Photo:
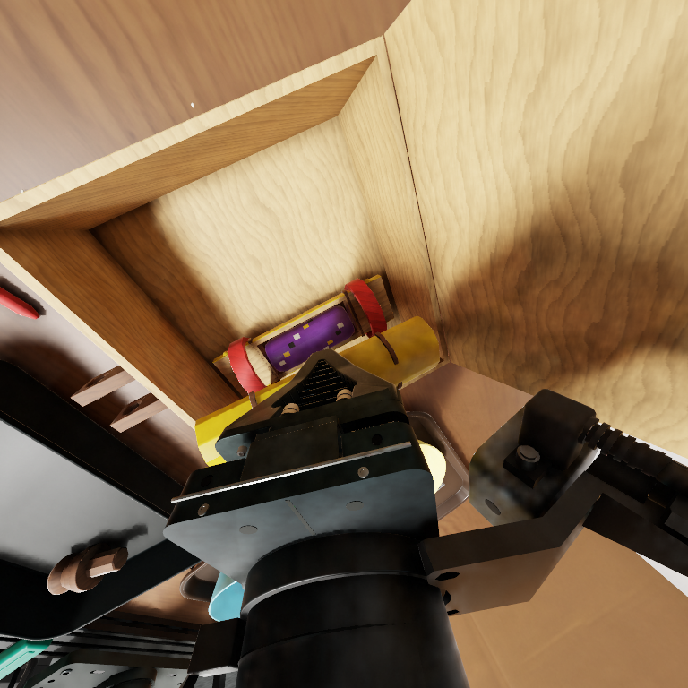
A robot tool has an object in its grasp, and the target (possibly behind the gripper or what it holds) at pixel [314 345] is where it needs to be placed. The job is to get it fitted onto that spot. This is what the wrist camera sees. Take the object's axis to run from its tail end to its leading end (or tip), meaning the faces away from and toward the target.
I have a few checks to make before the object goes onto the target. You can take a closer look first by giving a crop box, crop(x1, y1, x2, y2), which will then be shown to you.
crop(210, 190, 530, 510)
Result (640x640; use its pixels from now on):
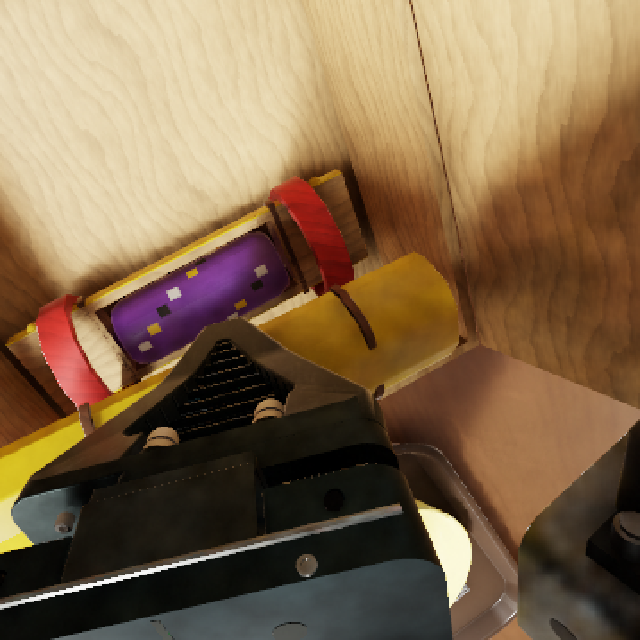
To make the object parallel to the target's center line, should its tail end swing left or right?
left
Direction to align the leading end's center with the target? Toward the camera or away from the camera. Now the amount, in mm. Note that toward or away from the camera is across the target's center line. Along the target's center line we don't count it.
toward, 11.7 mm
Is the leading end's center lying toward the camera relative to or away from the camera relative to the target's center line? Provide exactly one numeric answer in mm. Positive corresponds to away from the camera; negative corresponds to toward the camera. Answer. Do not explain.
11.7
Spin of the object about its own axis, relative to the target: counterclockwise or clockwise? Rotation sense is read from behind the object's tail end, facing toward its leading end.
clockwise
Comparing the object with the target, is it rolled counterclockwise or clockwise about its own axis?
clockwise
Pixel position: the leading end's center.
(236, 393)
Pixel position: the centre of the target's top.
(208, 312)
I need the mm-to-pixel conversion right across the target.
2.5
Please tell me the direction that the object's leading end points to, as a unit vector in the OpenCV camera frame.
[-0.39, -0.40, 0.83]
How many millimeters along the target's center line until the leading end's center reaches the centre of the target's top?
40.1 mm
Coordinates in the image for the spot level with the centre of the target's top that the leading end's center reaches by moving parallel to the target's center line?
(214, 337)
